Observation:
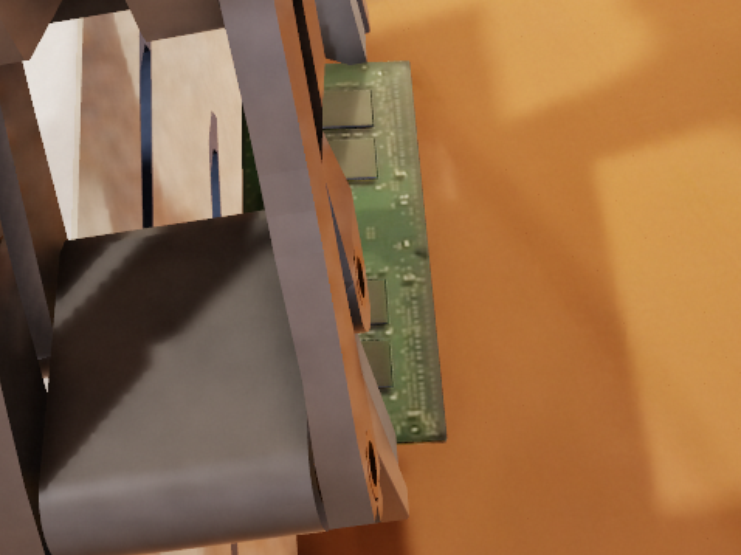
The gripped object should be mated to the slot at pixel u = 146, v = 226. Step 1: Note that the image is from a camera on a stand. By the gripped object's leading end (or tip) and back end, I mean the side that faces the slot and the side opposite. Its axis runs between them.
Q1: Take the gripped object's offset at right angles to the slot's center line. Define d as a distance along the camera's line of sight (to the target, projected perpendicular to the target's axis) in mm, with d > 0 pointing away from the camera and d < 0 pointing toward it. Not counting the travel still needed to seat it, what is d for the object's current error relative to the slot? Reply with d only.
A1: 10

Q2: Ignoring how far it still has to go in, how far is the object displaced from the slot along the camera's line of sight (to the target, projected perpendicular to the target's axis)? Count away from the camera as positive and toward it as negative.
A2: +10 mm

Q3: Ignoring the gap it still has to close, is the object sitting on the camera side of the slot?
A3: No

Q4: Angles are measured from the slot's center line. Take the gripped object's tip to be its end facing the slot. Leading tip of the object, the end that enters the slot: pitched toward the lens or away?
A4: Toward the lens

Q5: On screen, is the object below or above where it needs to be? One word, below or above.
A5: below

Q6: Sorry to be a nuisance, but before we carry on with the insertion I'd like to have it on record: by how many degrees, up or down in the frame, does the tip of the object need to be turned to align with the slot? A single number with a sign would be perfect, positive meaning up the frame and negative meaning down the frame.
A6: -12°

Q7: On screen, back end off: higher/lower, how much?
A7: Lower, 12°

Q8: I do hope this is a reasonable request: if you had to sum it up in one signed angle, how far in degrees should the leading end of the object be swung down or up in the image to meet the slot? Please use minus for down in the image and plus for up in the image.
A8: -12°
